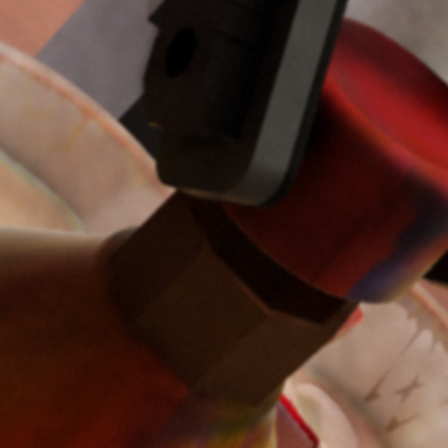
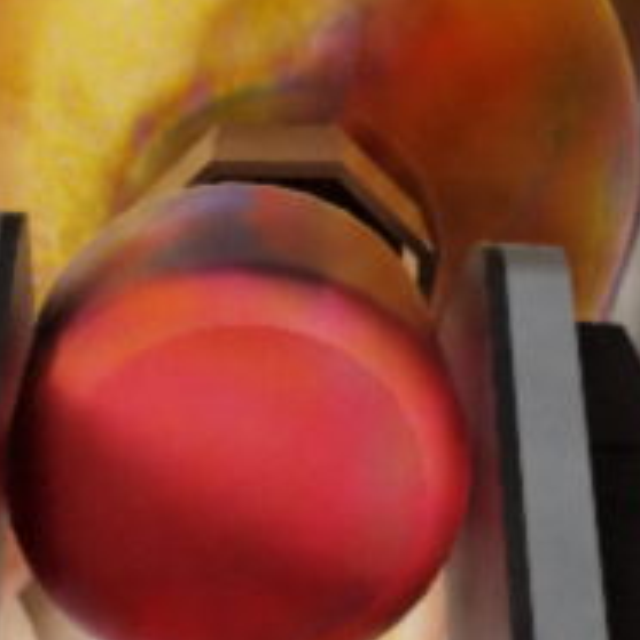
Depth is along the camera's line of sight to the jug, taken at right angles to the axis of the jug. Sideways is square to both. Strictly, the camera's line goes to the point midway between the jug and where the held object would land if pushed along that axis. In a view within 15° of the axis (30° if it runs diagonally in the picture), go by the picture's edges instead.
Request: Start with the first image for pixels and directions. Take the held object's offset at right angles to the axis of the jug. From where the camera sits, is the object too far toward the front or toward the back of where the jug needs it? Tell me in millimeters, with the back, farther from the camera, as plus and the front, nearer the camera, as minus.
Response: +5.4 mm
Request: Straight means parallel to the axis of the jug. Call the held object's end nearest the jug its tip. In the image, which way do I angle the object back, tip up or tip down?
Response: Tip up
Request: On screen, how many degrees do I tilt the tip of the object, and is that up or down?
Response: 6°, up
